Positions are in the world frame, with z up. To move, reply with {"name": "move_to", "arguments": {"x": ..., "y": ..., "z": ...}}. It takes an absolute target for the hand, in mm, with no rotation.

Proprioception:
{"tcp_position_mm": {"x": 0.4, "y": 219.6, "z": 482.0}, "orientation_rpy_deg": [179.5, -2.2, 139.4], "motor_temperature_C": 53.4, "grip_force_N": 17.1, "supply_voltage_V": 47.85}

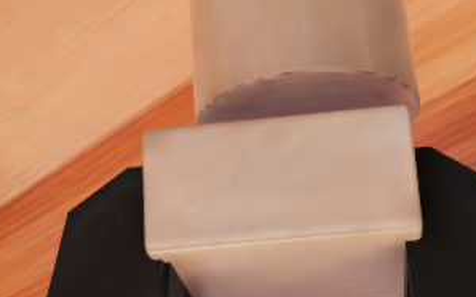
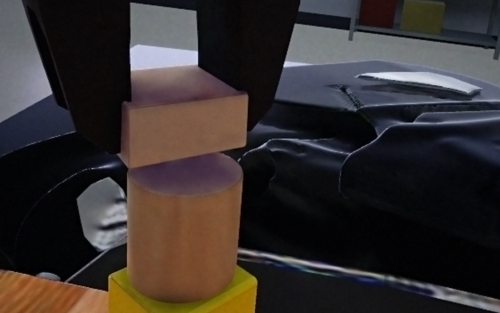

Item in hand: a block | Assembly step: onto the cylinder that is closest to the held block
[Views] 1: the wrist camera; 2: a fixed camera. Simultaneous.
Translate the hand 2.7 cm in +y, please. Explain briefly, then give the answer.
Now at {"x": 0.4, "y": 219.6, "z": 482.0}
Move by {"x": 0.0, "y": 27.0, "z": 0.0}
x: 0.4 + 0.0 = 0.4
y: 219.6 + 27.0 = 246.6
z: 482.0 + 0.0 = 482.0
=> {"name": "move_to", "arguments": {"x": 0.4, "y": 246.6, "z": 482.0}}
